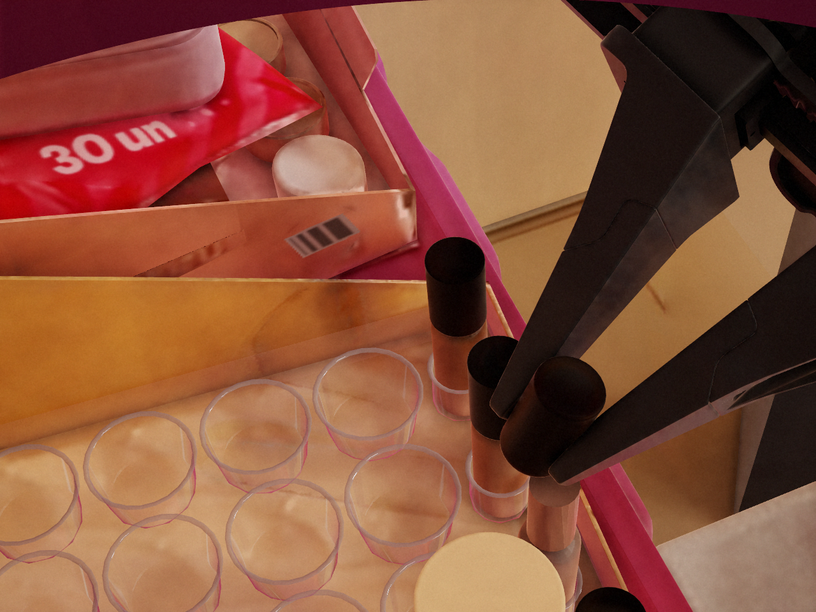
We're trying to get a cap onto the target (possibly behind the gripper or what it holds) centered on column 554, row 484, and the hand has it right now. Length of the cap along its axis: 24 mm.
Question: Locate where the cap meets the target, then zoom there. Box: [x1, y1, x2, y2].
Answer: [420, 300, 630, 510]
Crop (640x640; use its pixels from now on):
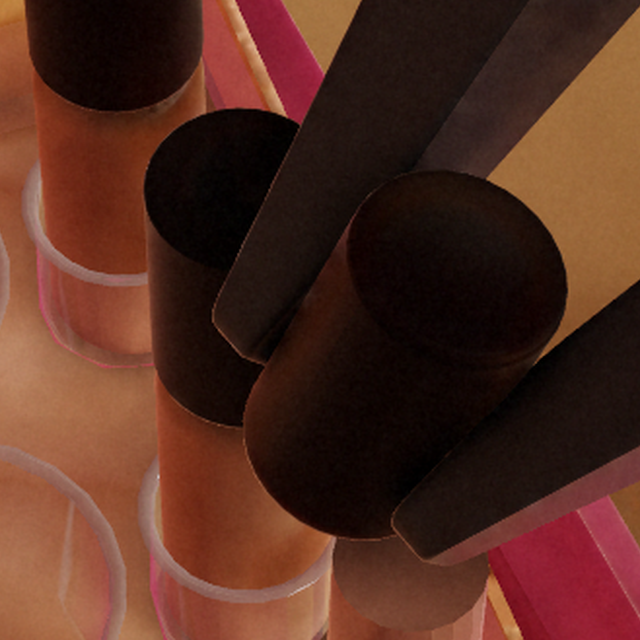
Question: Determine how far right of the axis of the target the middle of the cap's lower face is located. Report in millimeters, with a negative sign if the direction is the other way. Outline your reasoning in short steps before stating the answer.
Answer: Lower end at [343, 447], target at [410, 562]
Gap along the axis ≈ 13.2 mm
Pushed straight on, it lands at [338, 545]
Its miss has a component of 72.9 px left
Scale that way ≈ 14.31 px/mm
Offset = 72.9 / 14.31 = 5.1 mm
Final answer: -5.1
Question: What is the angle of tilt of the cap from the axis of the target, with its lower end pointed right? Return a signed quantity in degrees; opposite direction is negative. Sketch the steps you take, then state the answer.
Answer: Lower end at [343, 447]
20 mm back along its center line: [439, 297]
If it were straight, that would be at [352, 283]
The difference has a component of 87.1 px right
At about 15.74 px/mm, that's 87.1 / 15.74 = 5.5 mm
Its back end leans asin(5.5 / 20) = 16° that way, so its lower end points left
Final answer: -16
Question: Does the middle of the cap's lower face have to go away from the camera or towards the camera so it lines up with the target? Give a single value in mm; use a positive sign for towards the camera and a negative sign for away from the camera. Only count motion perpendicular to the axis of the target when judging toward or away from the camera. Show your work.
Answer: Lower end at [343, 447], target at [410, 562]
Gap along the axis ≈ 13.2 mm
Pushed straight on, it lands at [338, 545]
Its miss has a component of 10.7 px away from the camera
Scale that way ≈ 12.41 px/mm
Offset = 10.7 / 12.41 = 0.9 mm
Final answer: 0.9
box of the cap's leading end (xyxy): [240, 353, 446, 543]
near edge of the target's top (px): [406, 632]
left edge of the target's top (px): [331, 555]
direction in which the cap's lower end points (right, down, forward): [-0.23, 0.56, 0.79]
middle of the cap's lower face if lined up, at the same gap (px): [418, 464]
